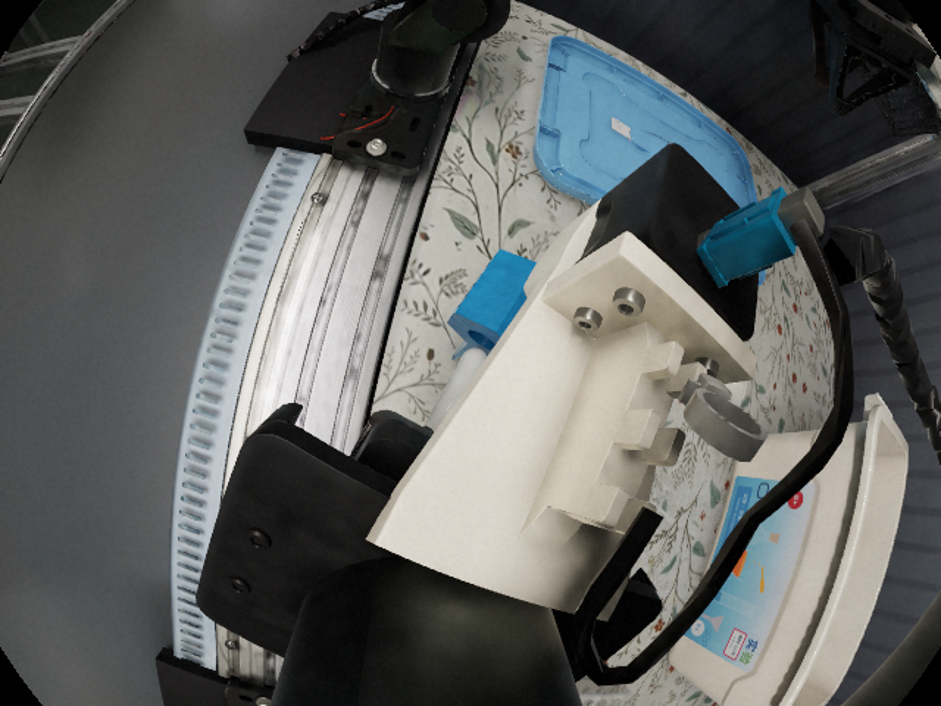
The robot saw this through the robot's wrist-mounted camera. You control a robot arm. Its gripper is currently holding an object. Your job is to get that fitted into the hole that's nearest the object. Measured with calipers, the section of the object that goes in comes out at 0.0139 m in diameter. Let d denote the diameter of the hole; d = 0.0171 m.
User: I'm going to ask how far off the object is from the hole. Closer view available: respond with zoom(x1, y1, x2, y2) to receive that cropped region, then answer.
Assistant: zoom(400, 300, 550, 450)
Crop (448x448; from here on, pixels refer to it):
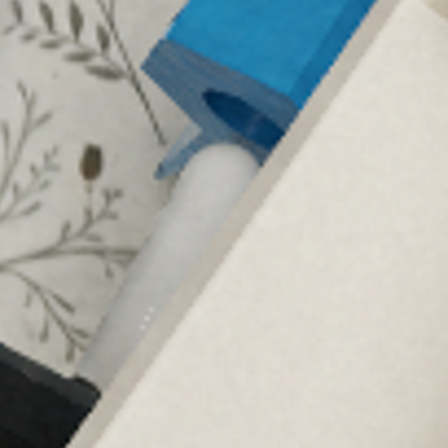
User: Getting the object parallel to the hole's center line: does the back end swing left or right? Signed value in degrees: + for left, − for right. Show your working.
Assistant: Leading end at [240, 148]
30 mm back along its center line: [159, 305]
If it were straight, that would be at [141, 300]
The difference has a component of 17.6 px right
At about 6.31 px/mm, that's 17.6 / 6.31 = 2.8 mm
Its back end leans asin(2.8 / 30) = 5° that way, so its leading end points left
Final answer: 5
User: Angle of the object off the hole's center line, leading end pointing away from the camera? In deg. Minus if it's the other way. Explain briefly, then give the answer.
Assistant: If it were straight, the object would be seen about 74° from end-on
It's seen about 68° from end-on
Its back end leans 74 - 68 = 6° closer to the camera, so its leading end points farther from the camera
Final answer: 6
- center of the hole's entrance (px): [246, 120]
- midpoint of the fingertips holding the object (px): [95, 444]
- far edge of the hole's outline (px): [238, 133]
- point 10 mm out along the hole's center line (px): [214, 169]
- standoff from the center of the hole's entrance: 5.1 mm
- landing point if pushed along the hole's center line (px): [256, 124]
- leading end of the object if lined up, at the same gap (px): [230, 145]
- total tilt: 8 degrees
